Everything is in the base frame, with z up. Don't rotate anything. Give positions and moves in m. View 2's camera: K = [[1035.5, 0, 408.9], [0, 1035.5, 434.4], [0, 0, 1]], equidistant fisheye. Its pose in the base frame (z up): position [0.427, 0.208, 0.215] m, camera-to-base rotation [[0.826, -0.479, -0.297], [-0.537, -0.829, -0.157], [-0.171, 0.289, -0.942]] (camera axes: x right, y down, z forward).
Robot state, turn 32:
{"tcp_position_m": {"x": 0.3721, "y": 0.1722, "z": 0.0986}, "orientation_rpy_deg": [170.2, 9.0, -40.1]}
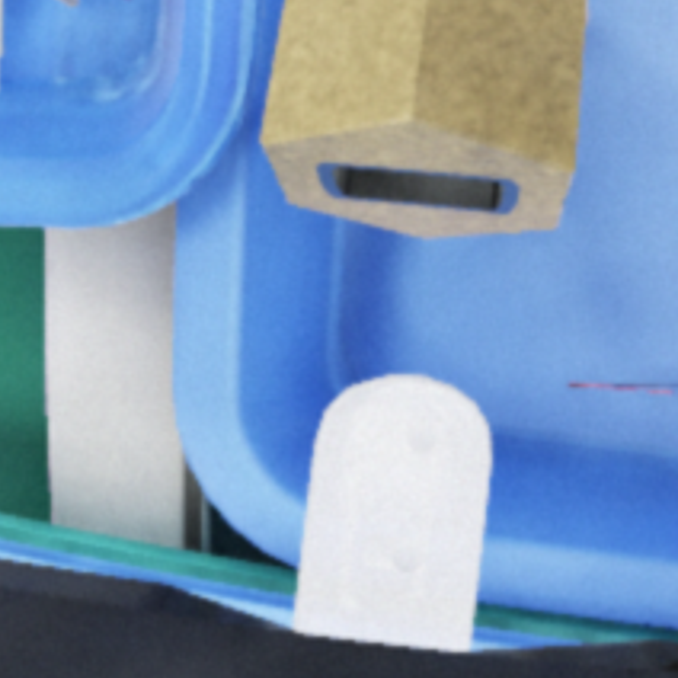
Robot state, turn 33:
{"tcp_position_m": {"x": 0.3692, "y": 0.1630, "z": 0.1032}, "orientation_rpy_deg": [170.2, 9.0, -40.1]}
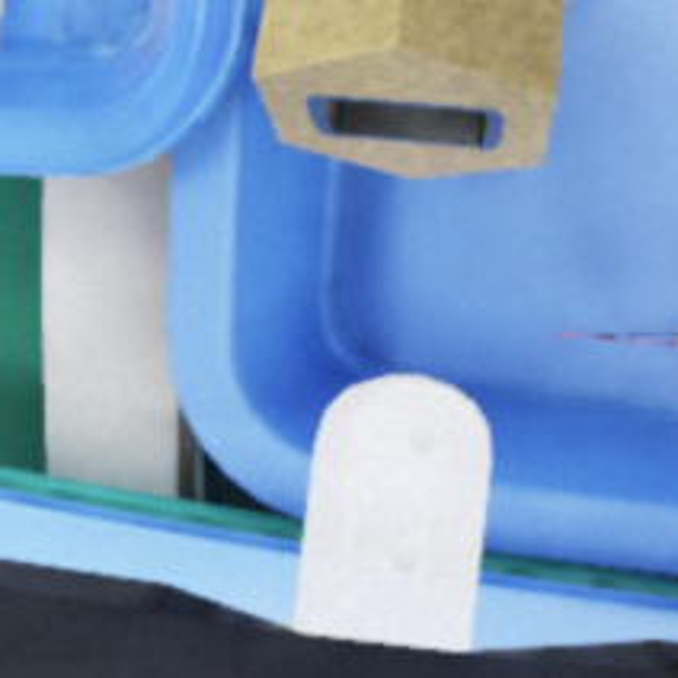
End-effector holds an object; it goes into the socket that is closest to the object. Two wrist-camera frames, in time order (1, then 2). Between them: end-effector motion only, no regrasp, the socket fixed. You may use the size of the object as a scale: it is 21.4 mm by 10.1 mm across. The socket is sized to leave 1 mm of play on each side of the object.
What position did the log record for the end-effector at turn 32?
{"x": 0.3721, "y": 0.1722, "z": 0.0986}
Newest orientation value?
[170.2, 9.0, -40.1]
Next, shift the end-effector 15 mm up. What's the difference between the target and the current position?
{"x": 0.0000, "y": 0.0000, "z": 0.0150}
